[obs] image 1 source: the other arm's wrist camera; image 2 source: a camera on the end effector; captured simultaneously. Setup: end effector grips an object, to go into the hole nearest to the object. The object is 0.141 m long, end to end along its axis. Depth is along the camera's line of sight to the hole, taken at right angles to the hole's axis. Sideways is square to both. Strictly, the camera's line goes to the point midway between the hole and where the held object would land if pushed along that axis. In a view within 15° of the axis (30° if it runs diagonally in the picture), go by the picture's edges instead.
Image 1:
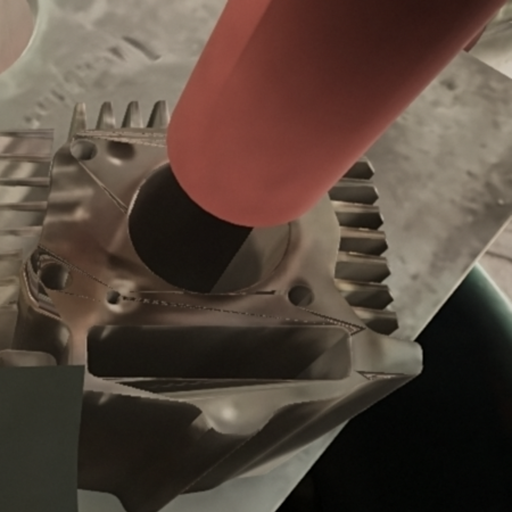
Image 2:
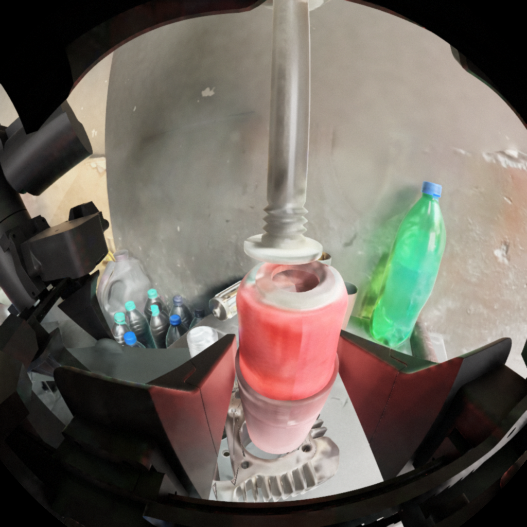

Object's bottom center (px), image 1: (250,148)
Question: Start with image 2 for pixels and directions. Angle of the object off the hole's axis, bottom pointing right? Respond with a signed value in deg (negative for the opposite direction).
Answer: 1
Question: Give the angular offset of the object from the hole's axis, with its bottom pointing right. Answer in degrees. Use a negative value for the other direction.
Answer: 1
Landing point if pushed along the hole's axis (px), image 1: (216,208)
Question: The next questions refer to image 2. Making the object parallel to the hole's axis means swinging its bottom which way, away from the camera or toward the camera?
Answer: Toward
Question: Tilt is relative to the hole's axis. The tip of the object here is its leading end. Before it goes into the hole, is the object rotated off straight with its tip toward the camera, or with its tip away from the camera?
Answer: It's rotated with its tip away from the camera.
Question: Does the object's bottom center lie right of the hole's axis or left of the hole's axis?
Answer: Right
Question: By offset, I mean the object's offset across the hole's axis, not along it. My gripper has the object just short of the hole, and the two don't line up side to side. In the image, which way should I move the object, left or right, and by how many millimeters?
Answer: Left, 5.7 mm
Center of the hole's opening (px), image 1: (208,222)
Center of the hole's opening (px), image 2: (269,433)
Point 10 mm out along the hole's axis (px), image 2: (269,429)
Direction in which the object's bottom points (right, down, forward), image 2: [0.00, 0.87, 0.50]
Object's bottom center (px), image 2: (277,427)
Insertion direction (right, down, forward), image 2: [-0.04, 0.91, 0.41]
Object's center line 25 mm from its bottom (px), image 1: (324,42)
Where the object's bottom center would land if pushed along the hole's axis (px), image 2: (275,435)
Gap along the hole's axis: 18.1 mm
